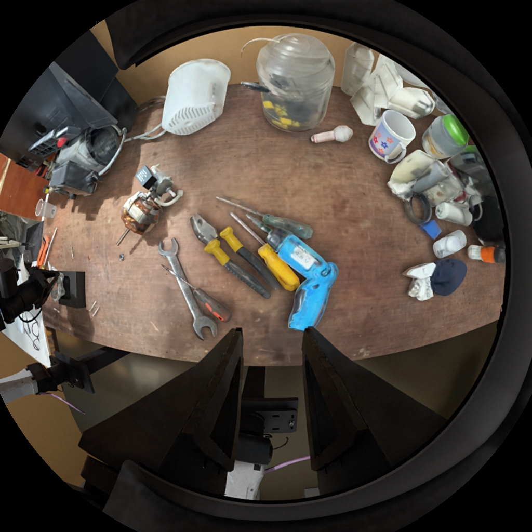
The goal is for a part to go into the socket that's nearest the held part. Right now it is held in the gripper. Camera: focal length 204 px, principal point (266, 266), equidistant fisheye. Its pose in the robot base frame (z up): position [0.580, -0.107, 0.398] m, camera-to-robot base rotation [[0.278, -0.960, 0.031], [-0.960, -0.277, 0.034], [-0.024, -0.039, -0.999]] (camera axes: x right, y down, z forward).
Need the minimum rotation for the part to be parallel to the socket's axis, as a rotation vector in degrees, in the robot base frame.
[6, 6, 0]
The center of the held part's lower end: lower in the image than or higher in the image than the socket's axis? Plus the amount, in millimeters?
Can't tell exactly from this view: probably between 23.0 mm higher and 10.0 mm higher. A closer look or another angle would help.
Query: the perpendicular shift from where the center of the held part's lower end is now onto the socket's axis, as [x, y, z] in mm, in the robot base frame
[-8.9, -11.9, 0.0]
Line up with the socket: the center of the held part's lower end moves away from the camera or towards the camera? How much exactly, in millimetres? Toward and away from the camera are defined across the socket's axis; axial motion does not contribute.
Unclear from this view: somewhere between 15.0 mm towards and 11.0 mm away. A closer look or another angle would help.
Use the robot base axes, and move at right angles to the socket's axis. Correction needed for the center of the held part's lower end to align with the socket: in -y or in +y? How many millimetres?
Hard to tell from this view: somewhere between 25.0 mm -y and 3.0 mm -y. I'd look again from closer, or from another side.
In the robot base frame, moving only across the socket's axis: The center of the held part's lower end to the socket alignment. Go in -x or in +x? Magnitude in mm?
Unclear from this view: probably between 20.0 mm -x and 7.0 mm -x. I'd look again from closer, or from another side.
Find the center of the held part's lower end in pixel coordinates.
(61, 283)
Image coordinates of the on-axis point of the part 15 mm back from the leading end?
(57, 284)
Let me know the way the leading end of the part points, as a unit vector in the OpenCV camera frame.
[0.15, -0.03, 0.99]
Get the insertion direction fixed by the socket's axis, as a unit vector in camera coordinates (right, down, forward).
[0.02, 0.04, 1.00]
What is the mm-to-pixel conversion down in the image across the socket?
0.4
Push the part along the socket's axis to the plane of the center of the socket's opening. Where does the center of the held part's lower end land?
(63, 283)
